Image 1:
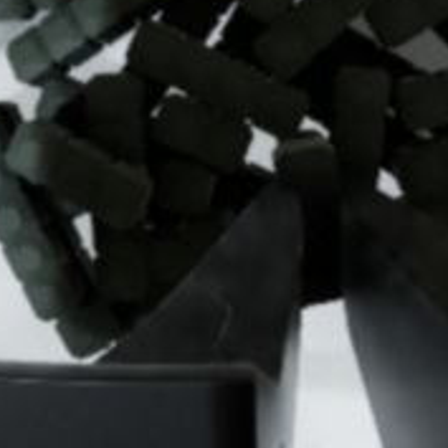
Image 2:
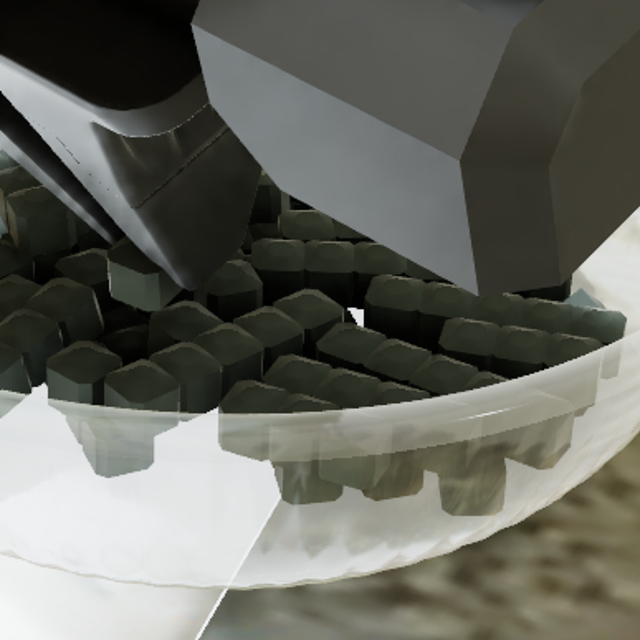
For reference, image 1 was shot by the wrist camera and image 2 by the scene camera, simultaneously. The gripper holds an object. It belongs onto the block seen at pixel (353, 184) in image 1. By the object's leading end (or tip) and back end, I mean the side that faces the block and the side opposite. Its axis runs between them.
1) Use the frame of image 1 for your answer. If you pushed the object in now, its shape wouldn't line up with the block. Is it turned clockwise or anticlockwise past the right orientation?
It's turned anticlockwise past it.

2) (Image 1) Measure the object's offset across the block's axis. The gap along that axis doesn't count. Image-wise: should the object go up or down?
Up

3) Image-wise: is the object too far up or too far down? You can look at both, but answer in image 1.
Too far down

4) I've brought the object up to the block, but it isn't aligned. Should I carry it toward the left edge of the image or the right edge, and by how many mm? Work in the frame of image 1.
The right edge, 7.3 mm

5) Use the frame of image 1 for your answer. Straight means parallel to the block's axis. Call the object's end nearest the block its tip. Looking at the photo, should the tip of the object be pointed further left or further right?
It should be pointed further right.

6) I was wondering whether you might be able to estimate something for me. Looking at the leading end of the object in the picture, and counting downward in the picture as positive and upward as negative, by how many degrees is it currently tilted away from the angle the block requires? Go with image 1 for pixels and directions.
-6°

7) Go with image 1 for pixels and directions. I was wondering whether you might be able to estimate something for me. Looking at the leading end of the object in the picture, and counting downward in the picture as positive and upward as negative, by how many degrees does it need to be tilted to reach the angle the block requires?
+6°

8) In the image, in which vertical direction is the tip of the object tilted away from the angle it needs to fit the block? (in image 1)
Up
